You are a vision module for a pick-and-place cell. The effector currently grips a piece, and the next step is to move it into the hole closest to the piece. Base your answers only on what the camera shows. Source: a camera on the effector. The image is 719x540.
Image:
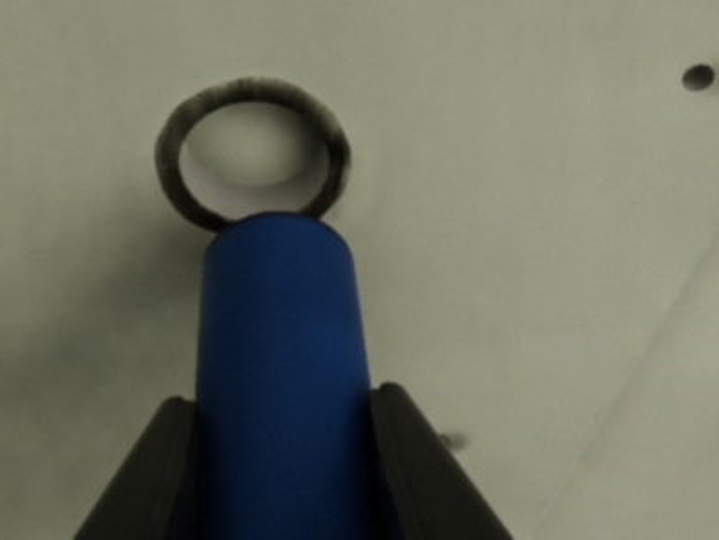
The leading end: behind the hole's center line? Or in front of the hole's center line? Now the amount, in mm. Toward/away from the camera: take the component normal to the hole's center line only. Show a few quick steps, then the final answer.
Leading end at (277, 270), hole at (253, 165)
Gap along the axis ≈ 16.4 mm
Pushed straight in, it lands at (274, 176)
Its miss has a component of 11.0 px away from the viewer
Scale that way ≈ 7.14 px/mm
Offset = 11.0 / 7.14 = 1.5 mm
=> 1.5 mm behind
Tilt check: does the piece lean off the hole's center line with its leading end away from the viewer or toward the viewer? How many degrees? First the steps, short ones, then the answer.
If it were straight, the piece would be seen about 40° from end-on
It's seen about 39° from end-on
Its tail end leans 40 - 39 = 1° toward the viewer, so its leading end points away from the viewer
=> 1° away
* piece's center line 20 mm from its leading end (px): (284, 417)
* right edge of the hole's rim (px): (329, 164)
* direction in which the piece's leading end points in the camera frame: [0.01, -0.51, 0.86]
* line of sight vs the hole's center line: 35°
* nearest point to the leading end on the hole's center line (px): (253, 258)
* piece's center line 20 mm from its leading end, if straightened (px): (281, 420)
